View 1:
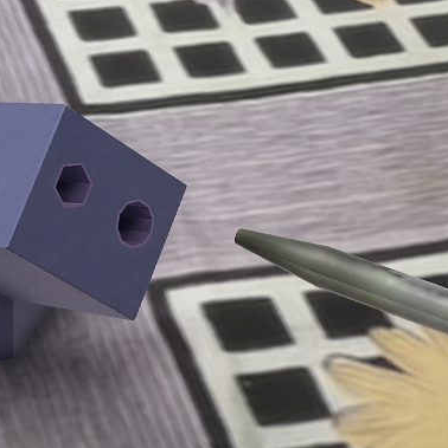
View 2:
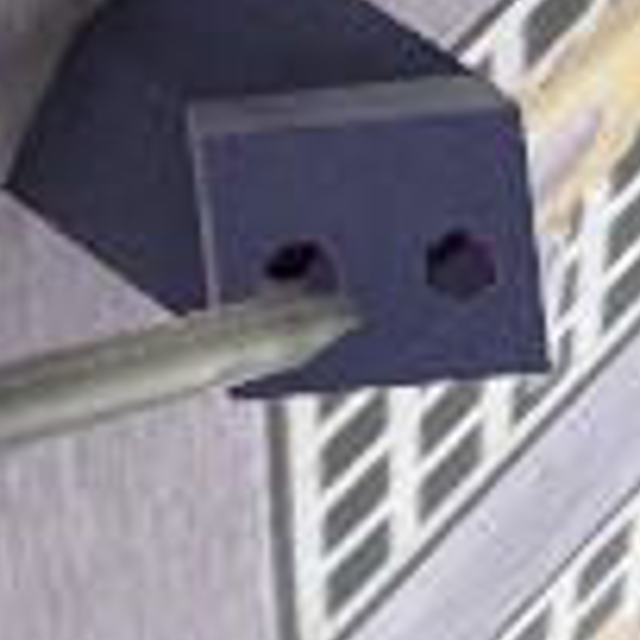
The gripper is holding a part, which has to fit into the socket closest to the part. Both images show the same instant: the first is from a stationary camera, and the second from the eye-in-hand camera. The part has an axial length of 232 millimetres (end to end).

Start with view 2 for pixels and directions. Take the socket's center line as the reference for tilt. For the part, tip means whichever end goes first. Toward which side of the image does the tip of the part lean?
Right
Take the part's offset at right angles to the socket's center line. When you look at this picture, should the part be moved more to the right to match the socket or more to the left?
left
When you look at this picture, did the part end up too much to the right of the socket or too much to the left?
right
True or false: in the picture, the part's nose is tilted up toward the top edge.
False
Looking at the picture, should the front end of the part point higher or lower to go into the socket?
higher
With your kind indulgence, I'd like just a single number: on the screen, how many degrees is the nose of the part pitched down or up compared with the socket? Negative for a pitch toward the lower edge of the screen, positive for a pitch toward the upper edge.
-2°
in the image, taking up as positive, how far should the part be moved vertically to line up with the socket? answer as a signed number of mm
-1.3 mm
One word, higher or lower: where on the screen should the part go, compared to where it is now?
lower
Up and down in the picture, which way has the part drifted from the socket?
Up
